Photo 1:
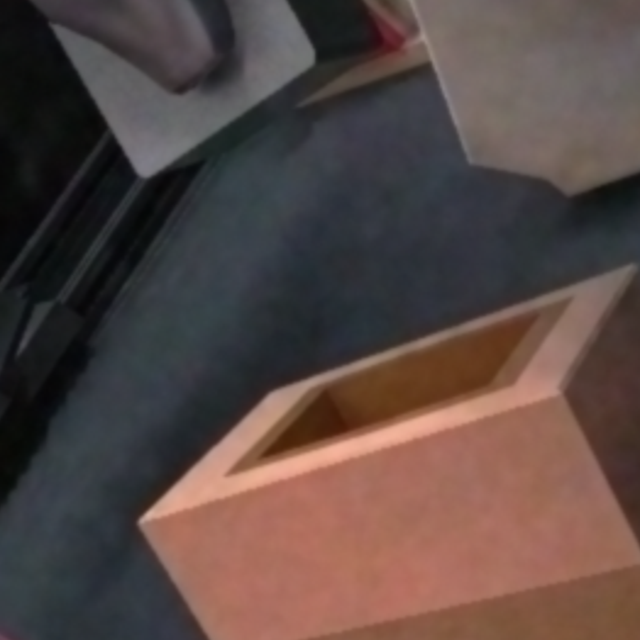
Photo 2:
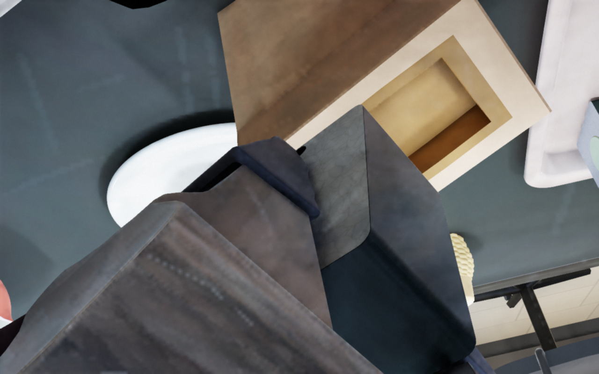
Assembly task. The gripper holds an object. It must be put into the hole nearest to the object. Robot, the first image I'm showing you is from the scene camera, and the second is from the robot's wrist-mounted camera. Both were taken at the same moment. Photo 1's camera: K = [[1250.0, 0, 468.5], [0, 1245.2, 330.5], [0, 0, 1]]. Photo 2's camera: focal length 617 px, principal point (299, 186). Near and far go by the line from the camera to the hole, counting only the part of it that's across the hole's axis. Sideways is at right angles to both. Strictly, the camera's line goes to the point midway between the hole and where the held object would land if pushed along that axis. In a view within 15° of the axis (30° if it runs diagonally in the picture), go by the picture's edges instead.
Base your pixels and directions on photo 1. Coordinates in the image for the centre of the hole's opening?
(398, 386)

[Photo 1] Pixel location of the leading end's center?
(265, 113)

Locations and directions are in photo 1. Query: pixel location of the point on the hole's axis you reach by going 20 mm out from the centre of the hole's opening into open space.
(329, 258)

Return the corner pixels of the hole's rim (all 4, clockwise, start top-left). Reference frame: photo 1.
(327, 386), (542, 311), (487, 387), (253, 462)

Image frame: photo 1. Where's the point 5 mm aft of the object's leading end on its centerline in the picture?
(248, 84)

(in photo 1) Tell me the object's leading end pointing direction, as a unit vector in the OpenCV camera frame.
[0.49, 0.87, 0.09]

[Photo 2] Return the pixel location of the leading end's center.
(315, 205)

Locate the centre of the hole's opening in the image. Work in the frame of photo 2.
(401, 139)

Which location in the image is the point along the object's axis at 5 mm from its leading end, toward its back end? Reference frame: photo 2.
(314, 221)

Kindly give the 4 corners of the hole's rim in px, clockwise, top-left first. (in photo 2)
(310, 156), (441, 55), (492, 123), (367, 213)

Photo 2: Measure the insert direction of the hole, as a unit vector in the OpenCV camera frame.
[-0.10, -0.53, 0.84]

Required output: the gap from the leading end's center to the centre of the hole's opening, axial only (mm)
39.9 mm

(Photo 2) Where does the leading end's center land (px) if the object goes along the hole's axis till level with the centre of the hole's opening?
(294, 108)

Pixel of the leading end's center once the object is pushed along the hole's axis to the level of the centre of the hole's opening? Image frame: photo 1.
(387, 341)

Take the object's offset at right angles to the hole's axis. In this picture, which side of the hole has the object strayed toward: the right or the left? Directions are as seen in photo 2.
It has strayed toward the left.

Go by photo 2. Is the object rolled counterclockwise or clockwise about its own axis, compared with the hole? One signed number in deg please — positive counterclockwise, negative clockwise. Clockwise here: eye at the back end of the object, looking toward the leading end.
1

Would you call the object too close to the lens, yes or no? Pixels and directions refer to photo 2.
Yes

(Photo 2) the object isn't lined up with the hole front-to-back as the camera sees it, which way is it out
forward, toward the camera

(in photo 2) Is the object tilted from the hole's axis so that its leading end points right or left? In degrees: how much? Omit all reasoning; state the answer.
right, 8 degrees

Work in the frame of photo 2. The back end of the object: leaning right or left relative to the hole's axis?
left

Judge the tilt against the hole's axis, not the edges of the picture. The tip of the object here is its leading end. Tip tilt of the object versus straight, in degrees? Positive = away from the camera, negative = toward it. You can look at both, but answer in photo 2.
+4°

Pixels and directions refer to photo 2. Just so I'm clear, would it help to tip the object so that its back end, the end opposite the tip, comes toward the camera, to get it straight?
No
